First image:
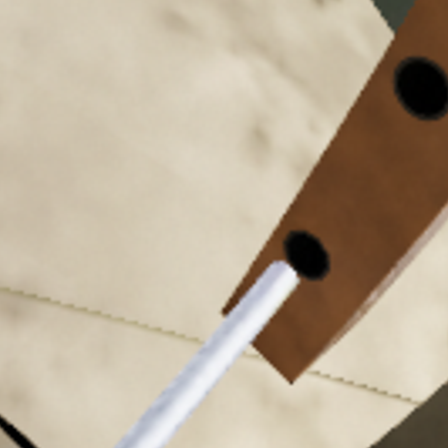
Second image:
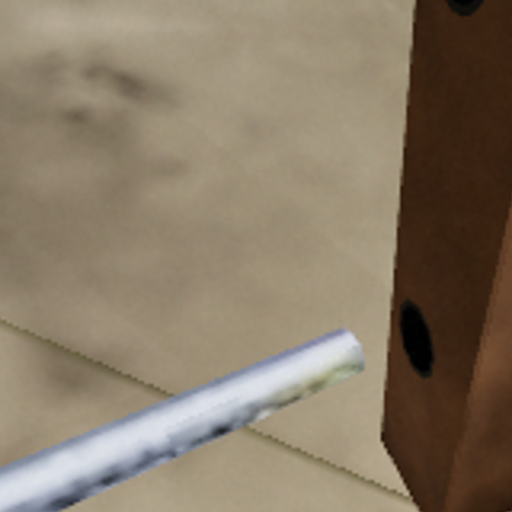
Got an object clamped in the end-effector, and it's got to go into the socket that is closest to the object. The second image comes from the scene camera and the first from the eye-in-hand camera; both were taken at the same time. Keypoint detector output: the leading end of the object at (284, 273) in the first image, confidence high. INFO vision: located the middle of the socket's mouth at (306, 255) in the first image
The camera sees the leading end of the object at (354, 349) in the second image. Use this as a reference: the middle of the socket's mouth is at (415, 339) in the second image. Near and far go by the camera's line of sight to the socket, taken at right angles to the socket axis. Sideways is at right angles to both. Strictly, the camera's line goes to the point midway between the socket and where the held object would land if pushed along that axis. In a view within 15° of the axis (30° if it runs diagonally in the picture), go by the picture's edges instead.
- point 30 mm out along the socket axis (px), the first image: (208, 333)
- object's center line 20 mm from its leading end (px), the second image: (189, 421)
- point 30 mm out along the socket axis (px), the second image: (167, 401)
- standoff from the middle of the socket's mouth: 8.8 mm
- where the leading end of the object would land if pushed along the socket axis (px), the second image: (418, 333)
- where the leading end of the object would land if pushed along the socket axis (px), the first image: (311, 252)
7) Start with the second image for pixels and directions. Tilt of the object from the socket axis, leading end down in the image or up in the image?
up
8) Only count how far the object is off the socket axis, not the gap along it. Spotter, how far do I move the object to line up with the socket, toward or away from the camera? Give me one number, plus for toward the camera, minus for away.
-1.4 mm
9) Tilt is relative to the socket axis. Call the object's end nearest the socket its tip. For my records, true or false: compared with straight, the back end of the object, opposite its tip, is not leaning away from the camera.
True
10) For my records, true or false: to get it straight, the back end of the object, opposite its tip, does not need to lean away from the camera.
False
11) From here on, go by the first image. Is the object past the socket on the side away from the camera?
No
